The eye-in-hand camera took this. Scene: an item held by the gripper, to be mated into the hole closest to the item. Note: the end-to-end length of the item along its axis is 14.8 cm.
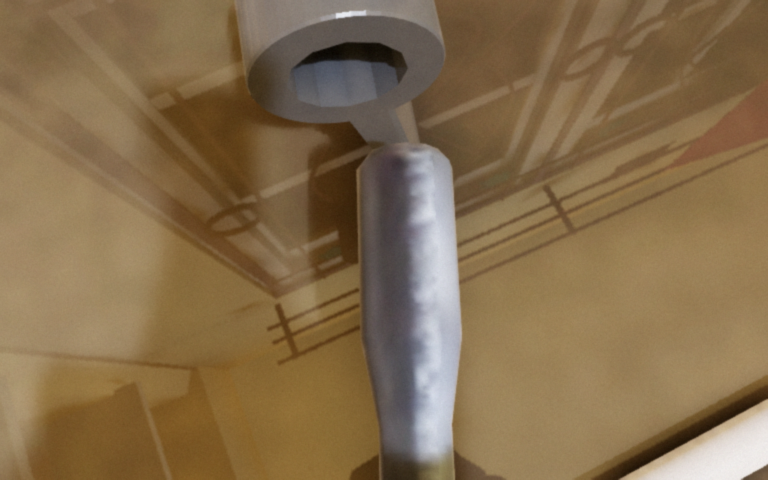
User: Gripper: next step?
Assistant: Tilt the item's tail end 8° to the right, pivoting on its leading end. Move the item 7.0 mm to the left and 5.8 mm toward the viewer. Then slide it straight in.
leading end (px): (403, 155)
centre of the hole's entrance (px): (347, 77)
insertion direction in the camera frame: [-0.18, -0.95, 0.25]
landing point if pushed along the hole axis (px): (389, 85)
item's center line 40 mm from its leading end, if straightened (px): (449, 382)
